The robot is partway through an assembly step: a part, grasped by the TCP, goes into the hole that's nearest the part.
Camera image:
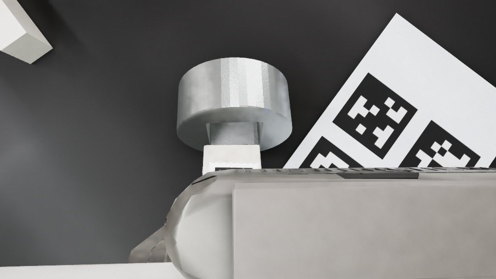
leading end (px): [231, 159]
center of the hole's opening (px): [234, 134]
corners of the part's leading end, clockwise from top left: [203, 144], [259, 143], [256, 173], [207, 173]
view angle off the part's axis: 56°
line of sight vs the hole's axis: 65°
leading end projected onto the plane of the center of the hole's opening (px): [231, 130]
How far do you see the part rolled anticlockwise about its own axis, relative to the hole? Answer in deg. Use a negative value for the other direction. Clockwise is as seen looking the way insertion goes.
-1
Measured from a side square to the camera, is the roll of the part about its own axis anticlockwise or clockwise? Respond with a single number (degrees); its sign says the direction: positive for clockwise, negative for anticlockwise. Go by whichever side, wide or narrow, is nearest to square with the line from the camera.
1
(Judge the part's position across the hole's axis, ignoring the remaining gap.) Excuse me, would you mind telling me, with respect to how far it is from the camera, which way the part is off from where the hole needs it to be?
Too near the camera
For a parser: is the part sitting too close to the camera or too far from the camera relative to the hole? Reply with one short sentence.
It is too close to the camera.
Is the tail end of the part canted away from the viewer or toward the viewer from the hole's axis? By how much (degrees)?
toward, 14°
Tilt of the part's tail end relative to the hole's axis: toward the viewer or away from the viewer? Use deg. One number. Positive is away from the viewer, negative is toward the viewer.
-14
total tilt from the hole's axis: 14°
